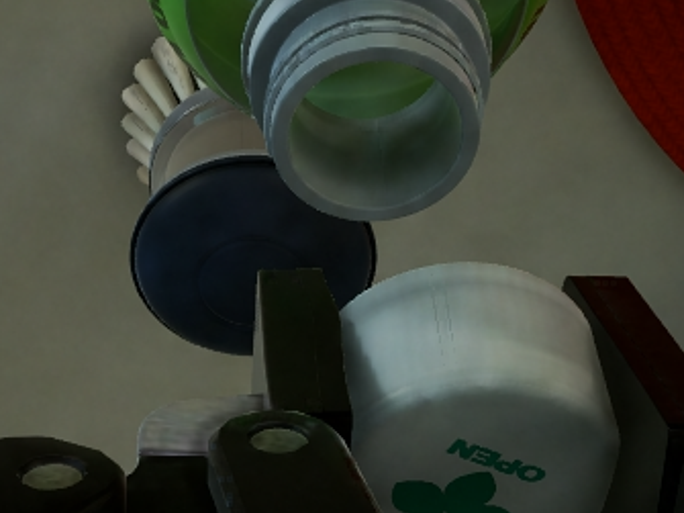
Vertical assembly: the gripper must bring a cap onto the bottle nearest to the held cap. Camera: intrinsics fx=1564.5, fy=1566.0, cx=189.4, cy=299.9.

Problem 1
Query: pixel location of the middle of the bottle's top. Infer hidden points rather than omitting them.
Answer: (375, 138)
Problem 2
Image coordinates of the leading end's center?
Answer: (449, 362)
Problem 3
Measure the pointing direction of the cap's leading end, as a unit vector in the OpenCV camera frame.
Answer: [-0.01, -0.68, 0.73]
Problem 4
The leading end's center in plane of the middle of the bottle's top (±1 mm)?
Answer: No
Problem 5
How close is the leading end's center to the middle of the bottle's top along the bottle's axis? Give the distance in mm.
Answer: 35.2 mm
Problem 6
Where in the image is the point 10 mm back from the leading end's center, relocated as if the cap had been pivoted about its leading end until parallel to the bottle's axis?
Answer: (459, 427)
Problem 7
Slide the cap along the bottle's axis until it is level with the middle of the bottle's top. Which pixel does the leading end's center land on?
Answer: (421, 175)
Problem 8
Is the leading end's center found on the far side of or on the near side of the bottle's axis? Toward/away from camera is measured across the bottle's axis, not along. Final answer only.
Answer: Far side
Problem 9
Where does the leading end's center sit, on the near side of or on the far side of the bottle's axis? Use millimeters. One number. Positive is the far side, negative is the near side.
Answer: 6.3
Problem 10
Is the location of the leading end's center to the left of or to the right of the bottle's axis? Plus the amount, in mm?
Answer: 5.0 mm right
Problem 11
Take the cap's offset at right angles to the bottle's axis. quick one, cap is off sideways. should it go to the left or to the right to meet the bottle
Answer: to the left
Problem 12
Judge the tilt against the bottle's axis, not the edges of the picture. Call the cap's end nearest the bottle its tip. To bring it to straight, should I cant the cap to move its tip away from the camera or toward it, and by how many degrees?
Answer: Tip away from the camera, 5°
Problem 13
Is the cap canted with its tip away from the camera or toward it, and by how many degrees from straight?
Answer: Tip toward the camera, 5°
